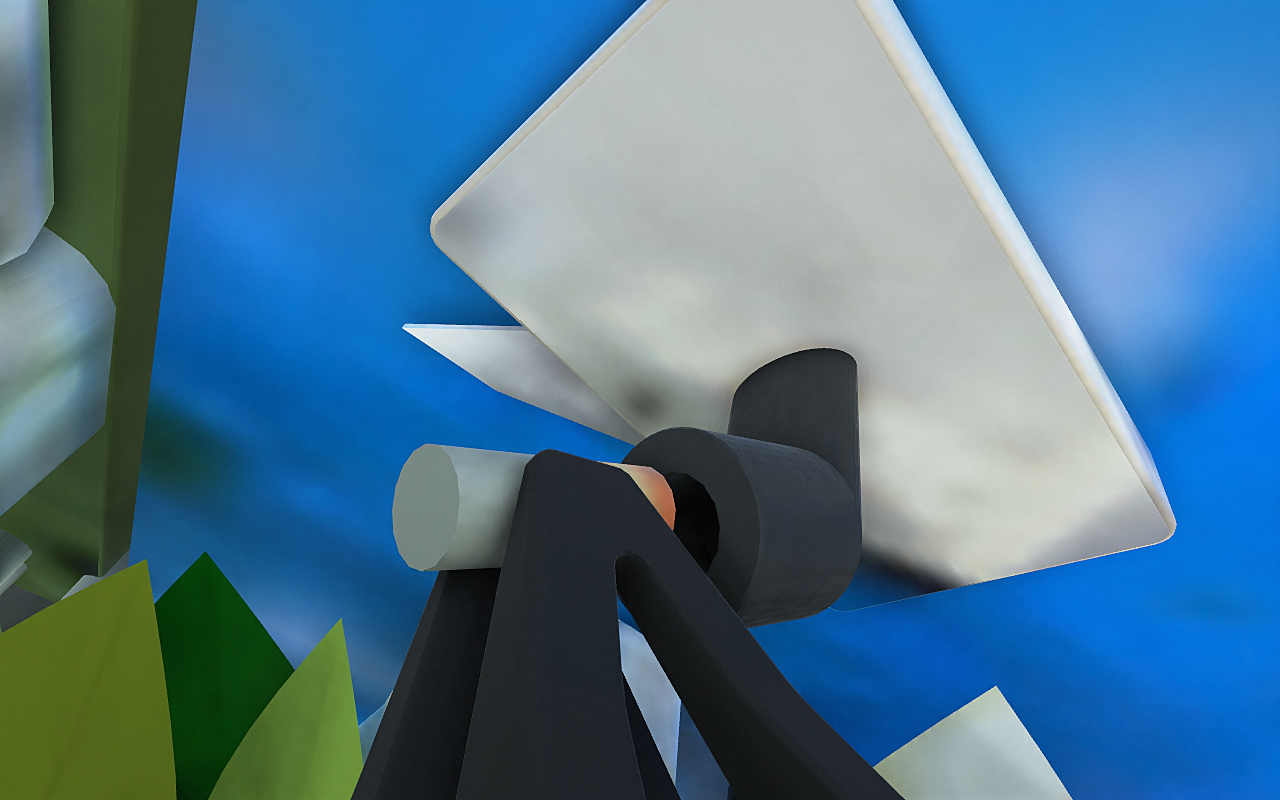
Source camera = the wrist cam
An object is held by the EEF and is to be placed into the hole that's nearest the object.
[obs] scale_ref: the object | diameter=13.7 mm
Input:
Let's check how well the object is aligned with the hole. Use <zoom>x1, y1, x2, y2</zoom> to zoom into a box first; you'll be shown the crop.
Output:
<zoom>310, 250, 790, 730</zoom>
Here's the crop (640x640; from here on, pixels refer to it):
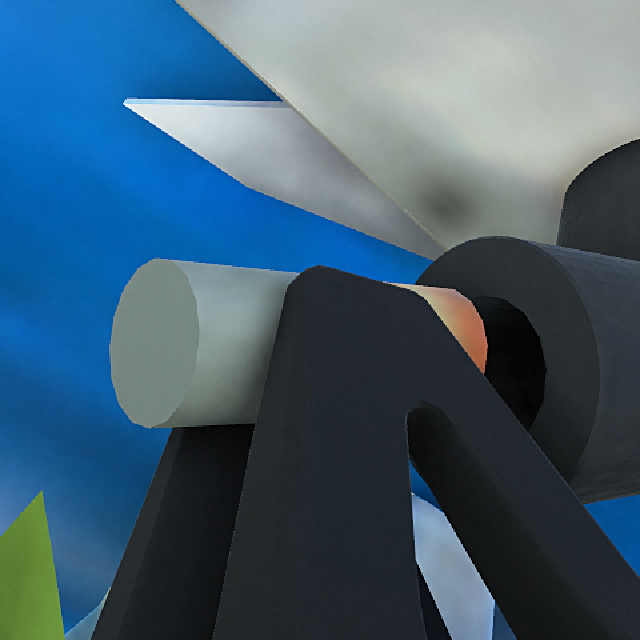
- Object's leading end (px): (439, 349)
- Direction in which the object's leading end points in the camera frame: [0.67, 0.14, 0.73]
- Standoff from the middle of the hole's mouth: 12.1 mm
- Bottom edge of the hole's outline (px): (481, 453)
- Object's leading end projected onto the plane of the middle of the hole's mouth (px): (505, 352)

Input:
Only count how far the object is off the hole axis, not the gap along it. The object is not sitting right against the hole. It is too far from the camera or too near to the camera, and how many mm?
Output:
Too near to the camera, by 3.5 mm.
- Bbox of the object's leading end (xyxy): [395, 288, 486, 412]
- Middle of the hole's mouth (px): (483, 372)

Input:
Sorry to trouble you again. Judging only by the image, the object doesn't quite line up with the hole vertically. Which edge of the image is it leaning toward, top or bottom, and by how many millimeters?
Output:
Top, 2.5 mm

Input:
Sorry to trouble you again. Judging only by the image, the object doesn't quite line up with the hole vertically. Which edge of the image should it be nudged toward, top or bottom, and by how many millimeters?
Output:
Bottom, 2.5 mm
